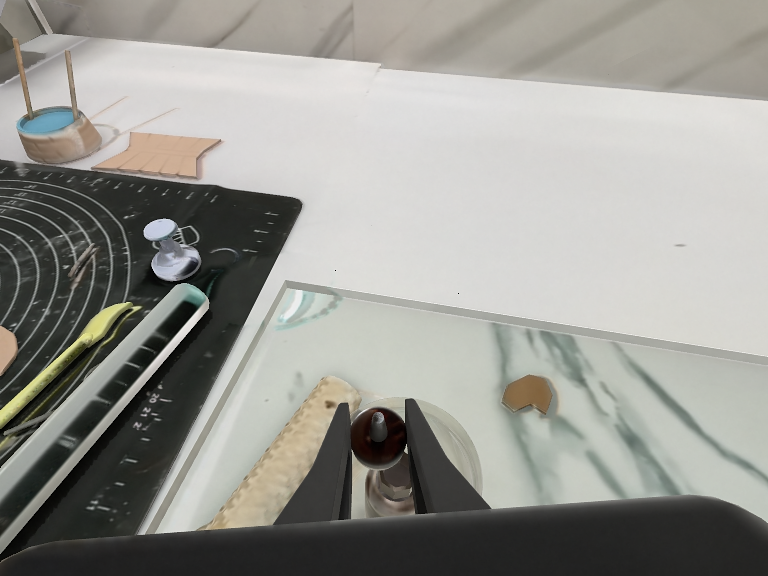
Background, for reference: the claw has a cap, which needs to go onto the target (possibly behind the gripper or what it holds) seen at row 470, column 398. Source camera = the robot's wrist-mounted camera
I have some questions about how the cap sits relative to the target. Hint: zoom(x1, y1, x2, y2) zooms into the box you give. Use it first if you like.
zoom(270, 330, 480, 540)
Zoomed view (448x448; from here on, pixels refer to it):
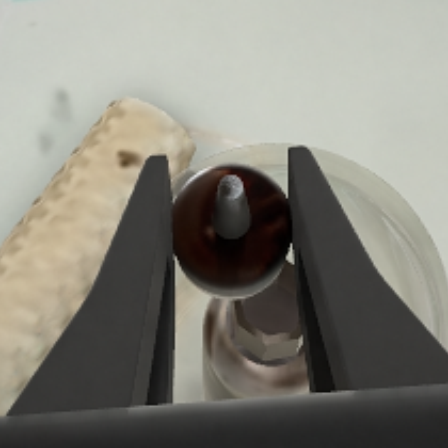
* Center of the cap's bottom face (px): [231, 238]
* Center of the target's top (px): [274, 299]
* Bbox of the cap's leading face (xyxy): [174, 180, 289, 300]
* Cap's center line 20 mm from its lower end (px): [231, 217]
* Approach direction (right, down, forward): [-0.03, 0.66, 0.75]
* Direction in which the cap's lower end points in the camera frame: [-0.01, 0.49, 0.87]
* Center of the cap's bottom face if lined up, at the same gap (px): [277, 276]
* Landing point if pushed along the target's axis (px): [230, 262]
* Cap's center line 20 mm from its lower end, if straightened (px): [233, 190]
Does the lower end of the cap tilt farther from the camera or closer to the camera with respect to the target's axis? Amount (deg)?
12° farther
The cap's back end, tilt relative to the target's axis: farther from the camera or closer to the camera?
Closer
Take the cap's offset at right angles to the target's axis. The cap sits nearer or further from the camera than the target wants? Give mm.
Further, 5.7 mm.
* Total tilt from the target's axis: 12°
